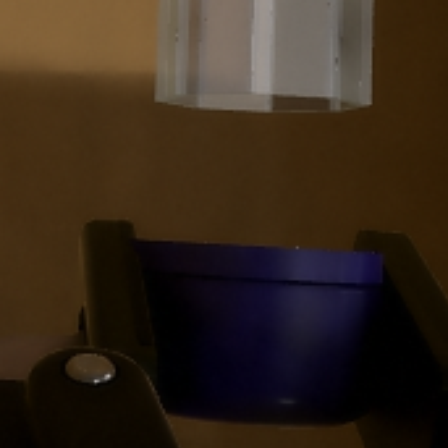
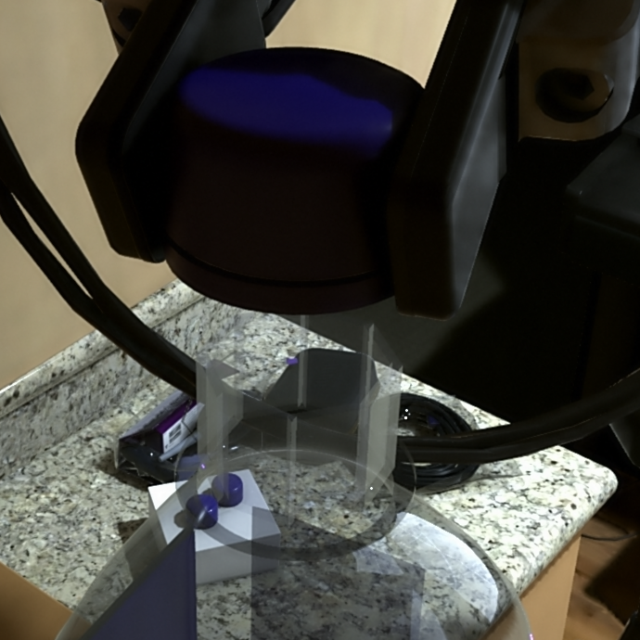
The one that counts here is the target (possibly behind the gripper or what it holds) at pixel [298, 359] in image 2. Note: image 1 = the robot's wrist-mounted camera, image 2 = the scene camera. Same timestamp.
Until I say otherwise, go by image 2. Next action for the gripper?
Move the held cap 1.9 mm away from the camera. Then slide it straight on.
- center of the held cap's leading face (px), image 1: (252, 245)
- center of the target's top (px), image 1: (260, 103)
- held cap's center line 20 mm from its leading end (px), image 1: (246, 412)
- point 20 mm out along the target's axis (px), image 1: (255, 269)
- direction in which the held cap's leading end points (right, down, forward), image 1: [0.06, -0.99, 0.09]
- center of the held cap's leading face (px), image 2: (295, 246)
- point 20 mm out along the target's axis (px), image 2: (303, 217)
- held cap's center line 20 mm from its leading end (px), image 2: (299, 85)
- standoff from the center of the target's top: 17.3 mm
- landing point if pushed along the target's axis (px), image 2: (292, 367)
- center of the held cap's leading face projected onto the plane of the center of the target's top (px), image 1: (256, 104)

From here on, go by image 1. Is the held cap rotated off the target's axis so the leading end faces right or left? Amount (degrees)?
right, 1 degree

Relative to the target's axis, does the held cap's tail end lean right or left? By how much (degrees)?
left, 1 degree

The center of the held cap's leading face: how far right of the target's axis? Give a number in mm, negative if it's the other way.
-0.5

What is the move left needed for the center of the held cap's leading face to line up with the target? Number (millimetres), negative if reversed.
-0.5
